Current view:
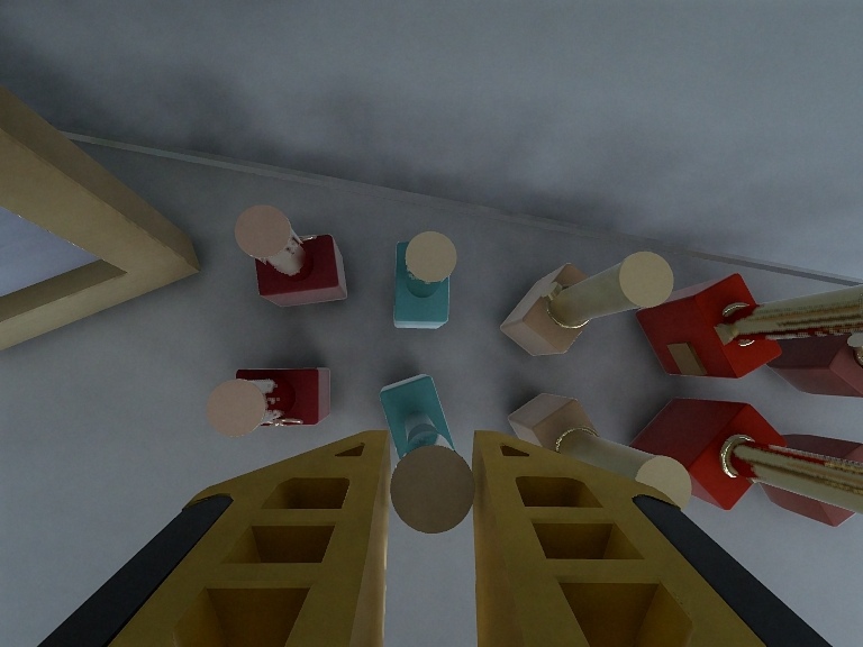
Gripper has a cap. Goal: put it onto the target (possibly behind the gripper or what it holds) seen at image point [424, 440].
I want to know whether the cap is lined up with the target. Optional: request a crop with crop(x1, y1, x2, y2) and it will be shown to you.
crop(380, 410, 500, 530)
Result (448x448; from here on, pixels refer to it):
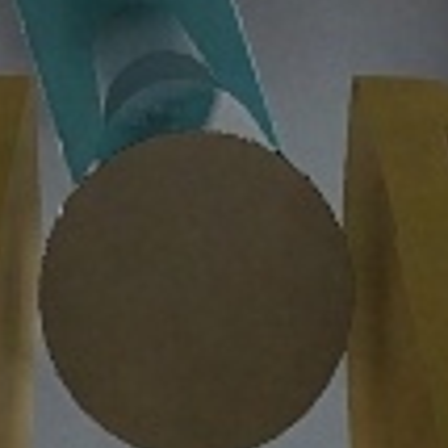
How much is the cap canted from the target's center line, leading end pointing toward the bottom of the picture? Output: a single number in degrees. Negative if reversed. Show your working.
Leading end at [181, 166]
30 mm back along its center line: [190, 237]
If it were straight, that would be at [222, 273]
The difference has a component of 36.1 px toward the top of the picture
At about 18.67 px/mm, that's 36.1 / 18.67 = 1.9 mm
Its tail end leans asin(1.9 / 30) = 4° that way, so its leading end points toward the bottom of the picture
Final answer: 4
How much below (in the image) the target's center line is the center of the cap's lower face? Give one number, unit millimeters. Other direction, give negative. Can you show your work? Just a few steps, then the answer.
Leading end at [181, 166], target at [165, 113]
Gap along the axis ≈ 3.3 mm
Pushed straight on, it lands at [178, 157]
Its miss has a component of 44.6 px toward the bottom of the picture
Scale that way ≈ 13.57 px/mm
Offset = 44.6 / 13.57 = 3.3 mm
Final answer: 3.3
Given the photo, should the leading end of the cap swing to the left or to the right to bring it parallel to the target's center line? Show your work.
Leading end at [181, 166]
30 mm back along its center line: [190, 237]
If it were straight, that would be at [222, 273]
The difference has a component of 32.3 px to the left
At about 18.05 px/mm, that's 32.3 / 18.05 = 1.8 mm
Its tail end leans asin(1.8 / 30) = 3° that way, so its leading end points to the right
Final answer: left
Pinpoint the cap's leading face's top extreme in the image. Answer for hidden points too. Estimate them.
[181, 78]
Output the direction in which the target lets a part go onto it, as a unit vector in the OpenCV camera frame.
[-0.08, 0.10, 0.99]
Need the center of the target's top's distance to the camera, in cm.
12.8 cm
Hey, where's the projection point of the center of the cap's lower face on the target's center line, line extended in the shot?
[168, 120]
